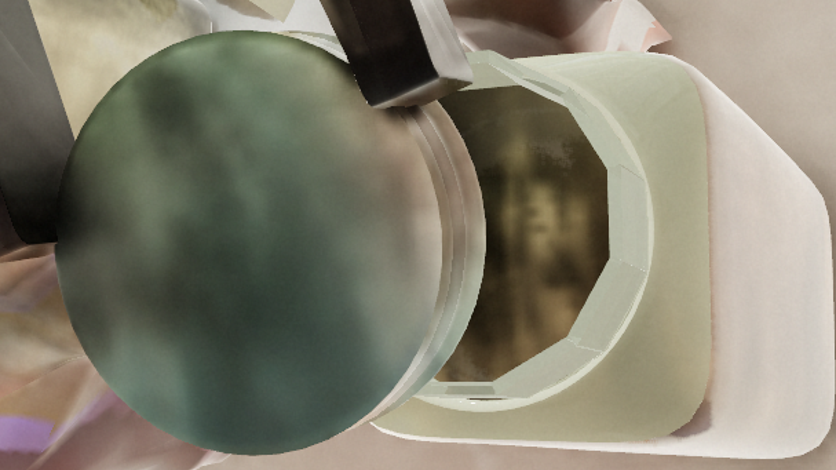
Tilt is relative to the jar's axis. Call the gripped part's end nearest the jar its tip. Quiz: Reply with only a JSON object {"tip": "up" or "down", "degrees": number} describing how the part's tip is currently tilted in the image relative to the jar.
{"tip": "up", "degrees": 8.5}
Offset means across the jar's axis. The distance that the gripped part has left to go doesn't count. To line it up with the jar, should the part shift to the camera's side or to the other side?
the camera's side
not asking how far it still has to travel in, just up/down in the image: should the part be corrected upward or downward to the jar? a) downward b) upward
b
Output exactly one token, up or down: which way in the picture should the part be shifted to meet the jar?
up
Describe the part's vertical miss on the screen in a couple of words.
Too far down
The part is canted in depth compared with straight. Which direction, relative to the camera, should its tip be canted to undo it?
Toward the camera
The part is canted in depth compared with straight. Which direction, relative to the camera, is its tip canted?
Away from the camera
